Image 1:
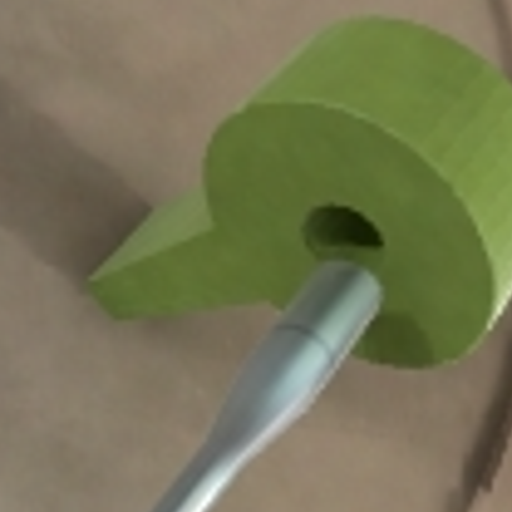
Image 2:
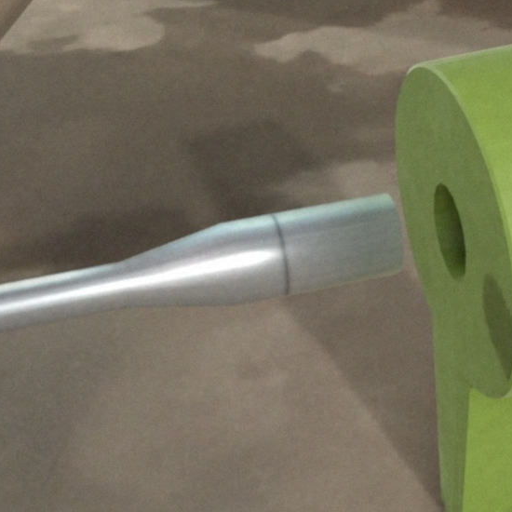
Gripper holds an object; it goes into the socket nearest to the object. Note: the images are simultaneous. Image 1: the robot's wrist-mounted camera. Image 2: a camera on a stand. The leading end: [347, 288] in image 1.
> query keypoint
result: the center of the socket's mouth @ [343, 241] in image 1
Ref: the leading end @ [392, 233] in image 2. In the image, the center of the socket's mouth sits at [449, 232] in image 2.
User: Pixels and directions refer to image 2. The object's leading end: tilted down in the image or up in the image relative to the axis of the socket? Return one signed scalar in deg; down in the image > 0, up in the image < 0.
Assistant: 1.0

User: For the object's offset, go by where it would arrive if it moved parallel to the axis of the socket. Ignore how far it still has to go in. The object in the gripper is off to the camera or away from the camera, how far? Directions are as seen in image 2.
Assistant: To the camera, 6.7 mm.

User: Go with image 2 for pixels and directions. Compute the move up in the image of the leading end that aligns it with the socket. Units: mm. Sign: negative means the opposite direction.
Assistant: -2.4

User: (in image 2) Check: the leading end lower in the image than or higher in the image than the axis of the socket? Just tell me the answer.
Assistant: Higher
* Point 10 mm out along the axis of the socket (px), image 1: [319, 270]
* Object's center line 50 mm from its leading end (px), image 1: [209, 465]
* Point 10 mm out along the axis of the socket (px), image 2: [398, 244]
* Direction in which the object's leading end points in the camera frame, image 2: [0.95, -0.21, 0.24]
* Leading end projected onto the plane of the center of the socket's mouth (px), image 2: [456, 218]
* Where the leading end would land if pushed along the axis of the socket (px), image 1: [376, 251]
